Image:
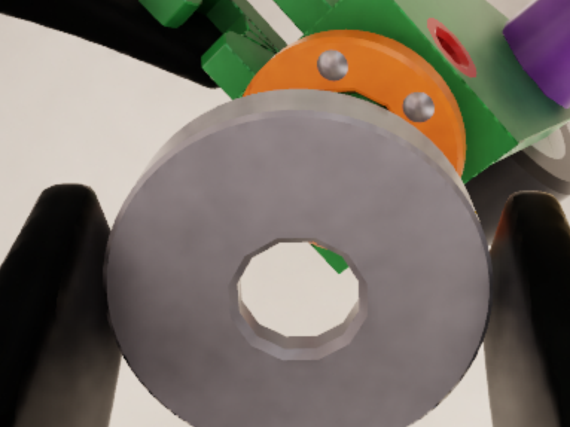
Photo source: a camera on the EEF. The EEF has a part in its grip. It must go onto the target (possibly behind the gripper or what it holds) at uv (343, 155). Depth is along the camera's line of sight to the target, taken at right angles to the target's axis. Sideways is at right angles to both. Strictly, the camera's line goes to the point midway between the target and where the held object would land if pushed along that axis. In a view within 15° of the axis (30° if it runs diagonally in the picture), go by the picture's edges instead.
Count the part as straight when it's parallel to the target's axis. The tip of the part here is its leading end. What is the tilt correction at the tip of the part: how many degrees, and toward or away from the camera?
10.6° toward the camera
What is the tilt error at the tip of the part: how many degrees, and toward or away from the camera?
10.6° away from the camera
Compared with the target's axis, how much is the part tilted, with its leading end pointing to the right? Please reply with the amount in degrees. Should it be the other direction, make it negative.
-10.3
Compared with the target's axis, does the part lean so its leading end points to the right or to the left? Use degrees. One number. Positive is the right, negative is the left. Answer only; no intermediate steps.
-10.3
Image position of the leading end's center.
[301, 262]
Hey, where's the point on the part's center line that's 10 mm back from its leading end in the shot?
[298, 299]
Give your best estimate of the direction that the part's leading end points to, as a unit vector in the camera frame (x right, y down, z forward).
[0.00, -0.39, 0.92]
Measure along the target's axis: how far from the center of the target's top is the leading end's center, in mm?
36 mm
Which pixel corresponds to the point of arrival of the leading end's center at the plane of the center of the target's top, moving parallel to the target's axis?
[360, 158]
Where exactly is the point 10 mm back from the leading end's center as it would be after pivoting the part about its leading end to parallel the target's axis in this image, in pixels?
[278, 303]
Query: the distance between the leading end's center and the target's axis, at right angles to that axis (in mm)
3 mm
